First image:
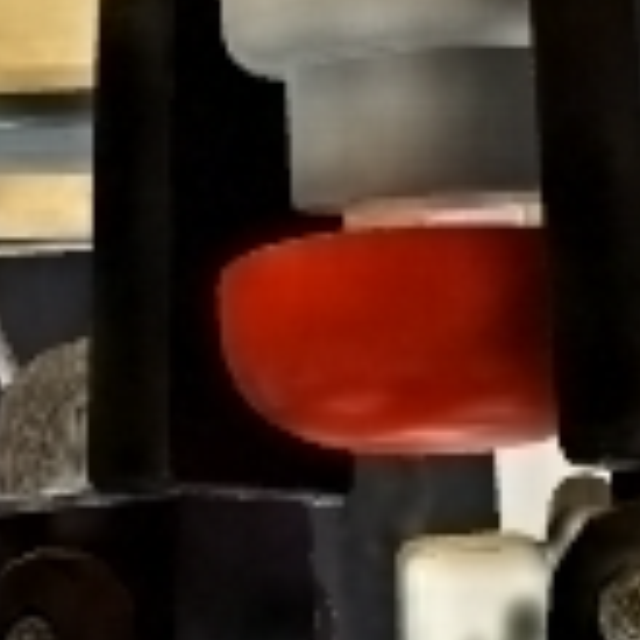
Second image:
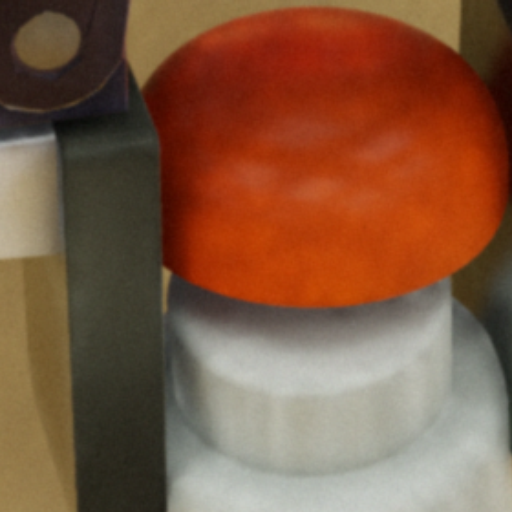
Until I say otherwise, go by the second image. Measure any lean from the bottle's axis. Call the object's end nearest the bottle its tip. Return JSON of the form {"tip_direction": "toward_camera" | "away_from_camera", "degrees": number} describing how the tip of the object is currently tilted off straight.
{"tip_direction": "toward_camera", "degrees": 9}

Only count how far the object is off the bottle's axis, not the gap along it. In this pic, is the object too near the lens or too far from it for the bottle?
Too far

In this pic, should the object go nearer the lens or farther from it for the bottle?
Nearer

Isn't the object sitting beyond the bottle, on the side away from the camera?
Yes

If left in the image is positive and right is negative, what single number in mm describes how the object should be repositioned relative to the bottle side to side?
+1 mm

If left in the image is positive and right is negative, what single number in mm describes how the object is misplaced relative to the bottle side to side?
-1 mm

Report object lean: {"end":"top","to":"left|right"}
{"end":"top","to":"right"}
